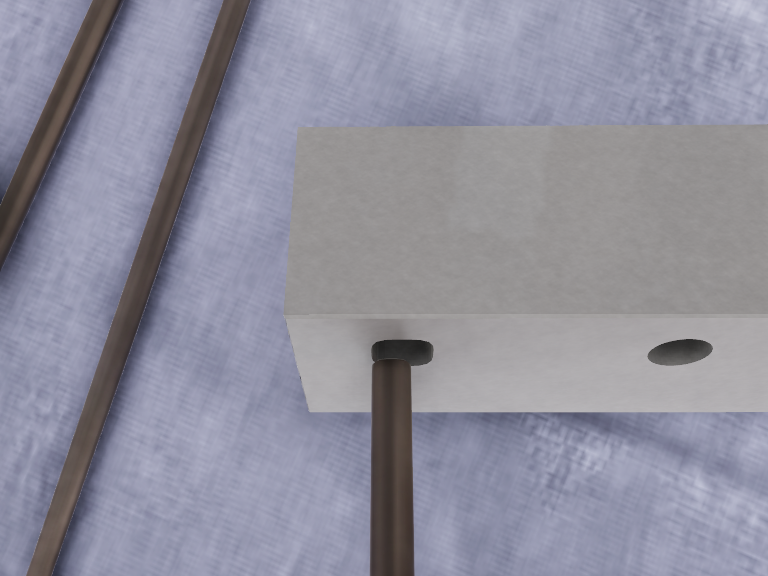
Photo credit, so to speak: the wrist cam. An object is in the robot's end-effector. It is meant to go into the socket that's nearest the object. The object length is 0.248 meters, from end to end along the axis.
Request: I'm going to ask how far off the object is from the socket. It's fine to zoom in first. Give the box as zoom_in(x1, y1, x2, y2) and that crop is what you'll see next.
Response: zoom_in(280, 280, 520, 520)
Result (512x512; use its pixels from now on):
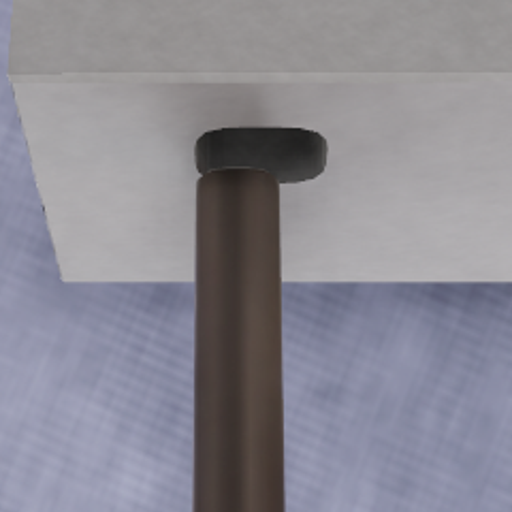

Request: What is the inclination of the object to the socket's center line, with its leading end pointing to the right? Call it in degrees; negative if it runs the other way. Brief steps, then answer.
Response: Leading end at (237, 183)
20 mm back along its center line: (238, 441)
If it were straight, that would be at (237, 446)
The difference has a component of 1.0 px to the right
At about 14.46 px/mm, that's 1.0 / 14.46 = 0.1 mm
Its back end leans asin(0.1 / 20) = 0° that way
Answer: 0

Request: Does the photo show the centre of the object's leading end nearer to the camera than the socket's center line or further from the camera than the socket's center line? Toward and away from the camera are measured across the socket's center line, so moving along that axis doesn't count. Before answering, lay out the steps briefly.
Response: Leading end at (237, 183), socket at (261, 156)
Gap along the axis ≈ 1.3 mm
Pushed straight in, it lands at (237, 166)
Its miss has a component of 10.7 px further from the camera
Scale that way ≈ 5.64 px/mm
Offset = 10.7 / 5.64 = 1.9 mm
Answer: further

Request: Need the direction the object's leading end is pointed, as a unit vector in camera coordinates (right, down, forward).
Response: [0.00, -0.83, 0.55]

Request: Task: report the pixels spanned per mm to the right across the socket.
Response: 13.4

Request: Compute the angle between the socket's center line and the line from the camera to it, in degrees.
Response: 65°

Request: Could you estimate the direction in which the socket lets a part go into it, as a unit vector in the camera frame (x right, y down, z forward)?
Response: [0.00, -0.87, 0.50]

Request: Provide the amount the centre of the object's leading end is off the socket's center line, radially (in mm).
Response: 2.6 mm
